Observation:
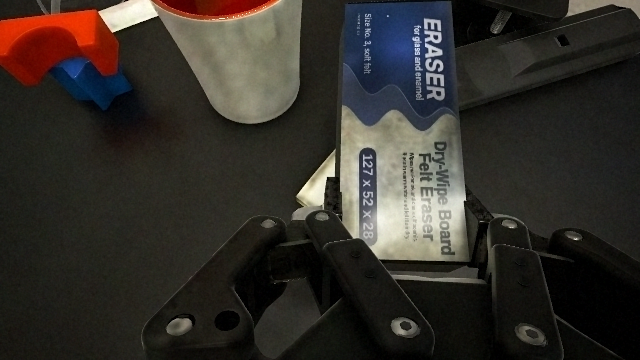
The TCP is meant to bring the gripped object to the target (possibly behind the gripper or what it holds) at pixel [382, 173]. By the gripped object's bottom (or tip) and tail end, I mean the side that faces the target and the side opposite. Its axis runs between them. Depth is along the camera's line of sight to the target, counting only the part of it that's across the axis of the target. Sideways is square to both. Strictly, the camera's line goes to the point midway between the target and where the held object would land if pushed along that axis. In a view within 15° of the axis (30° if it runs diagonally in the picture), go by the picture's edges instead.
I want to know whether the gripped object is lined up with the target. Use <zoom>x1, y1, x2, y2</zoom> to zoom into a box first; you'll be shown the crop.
<zoom>230, 0, 550, 320</zoom>
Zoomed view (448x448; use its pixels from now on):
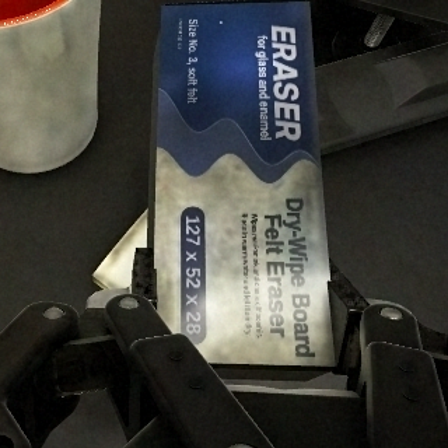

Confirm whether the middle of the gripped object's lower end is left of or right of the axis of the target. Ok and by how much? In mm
Left, 3.3 mm

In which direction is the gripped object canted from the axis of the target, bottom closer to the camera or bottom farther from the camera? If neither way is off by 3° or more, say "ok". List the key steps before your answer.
If it were straight, the gripped object would be seen about 31° from end-on
It's seen about 24° from end-on
Its tail end leans 31 - 24 = 7° closer to the camera, so its bottom points farther from the camera
Answer: Farther

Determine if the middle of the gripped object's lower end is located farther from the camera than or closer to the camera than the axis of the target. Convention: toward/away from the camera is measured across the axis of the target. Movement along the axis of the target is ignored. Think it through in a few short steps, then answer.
Bottom at (221,200), target at (213,243)
Gap along the axis ≈ 66.6 mm
Pushed straight on, it lands at (196,265)
Its miss has a component of 26.9 px closer to the camera
Scale that way ≈ 1.85 px/mm
Offset = 26.9 / 1.85 = 14.5 mm
Answer: Closer

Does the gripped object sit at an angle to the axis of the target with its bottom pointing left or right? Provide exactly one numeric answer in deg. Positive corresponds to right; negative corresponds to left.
2

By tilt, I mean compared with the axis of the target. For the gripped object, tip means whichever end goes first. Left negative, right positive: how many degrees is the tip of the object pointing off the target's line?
2°

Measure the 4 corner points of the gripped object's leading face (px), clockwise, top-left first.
(153,54), (288,53), (307,383), (141,376)

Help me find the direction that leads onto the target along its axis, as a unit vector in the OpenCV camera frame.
[-0.01, 0.39, 0.92]

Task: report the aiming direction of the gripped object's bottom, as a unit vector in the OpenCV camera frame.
[0.07, 0.30, 0.95]

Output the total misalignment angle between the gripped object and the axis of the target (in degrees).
7°

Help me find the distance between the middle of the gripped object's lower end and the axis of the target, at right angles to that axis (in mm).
14.9 mm
